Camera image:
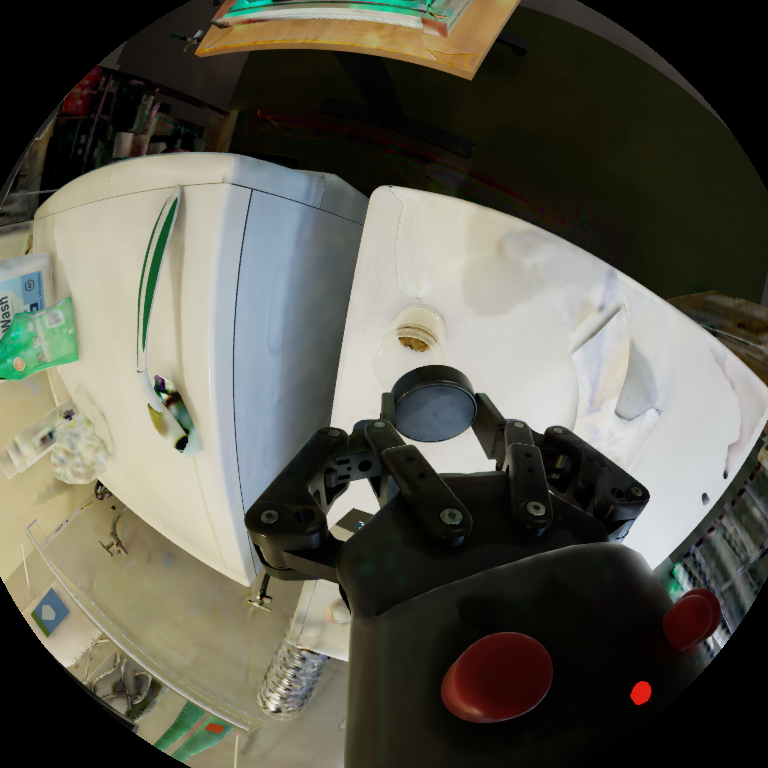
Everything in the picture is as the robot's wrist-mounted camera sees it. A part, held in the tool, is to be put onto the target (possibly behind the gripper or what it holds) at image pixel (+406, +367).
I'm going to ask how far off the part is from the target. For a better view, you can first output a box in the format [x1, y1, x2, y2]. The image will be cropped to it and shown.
[350, 250, 580, 480]
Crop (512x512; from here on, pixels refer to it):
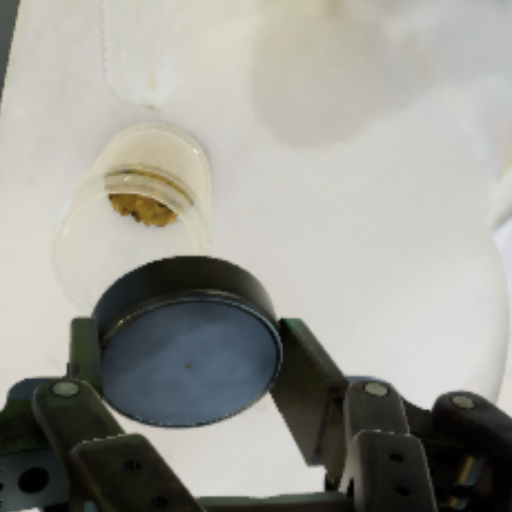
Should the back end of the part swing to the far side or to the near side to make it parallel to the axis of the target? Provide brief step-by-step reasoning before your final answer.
Leading end at [182, 330]
10 mm back along its center line: [187, 357]
If it were straight, that would be at [180, 347]
The difference has a component of 8.6 px to the far side
At about 3.5 px/mm, that's 8.6 / 3.5 = 2.5 mm
Its back end leans asin(2.5 / 10) = 14° that way, so its leading end points to the near side
So: near side
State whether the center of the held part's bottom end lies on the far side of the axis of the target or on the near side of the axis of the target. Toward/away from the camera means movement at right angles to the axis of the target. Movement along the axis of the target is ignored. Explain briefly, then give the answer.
Leading end at [182, 330], target at [126, 261]
Gap along the axis ≈ 12.7 mm
Pushed straight on, it lands at [185, 310]
Its miss has a component of 33.1 px to the far side
Scale that way ≈ 3.29 px/mm
Offset = 33.1 / 3.29 = 10.1 mm
So: far side
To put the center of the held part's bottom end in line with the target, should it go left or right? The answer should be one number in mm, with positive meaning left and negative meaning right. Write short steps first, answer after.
Leading end at [182, 330], target at [126, 261]
Gap along the axis ≈ 12.7 mm
Pushed straight on, it lands at [185, 310]
Its miss has a component of 68.7 px right
Scale that way ≈ 3.57 px/mm
Offset = 68.7 / 3.57 = 19.2 mm
So: +19.2
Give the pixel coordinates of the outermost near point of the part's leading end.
[211, 255]
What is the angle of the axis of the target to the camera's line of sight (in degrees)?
22 deg
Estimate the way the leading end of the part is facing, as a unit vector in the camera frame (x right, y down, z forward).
[0.01, -0.65, 0.76]
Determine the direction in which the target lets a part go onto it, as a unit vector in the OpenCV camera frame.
[0.21, -0.39, 0.90]
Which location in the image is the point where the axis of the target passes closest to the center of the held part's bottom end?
[120, 278]
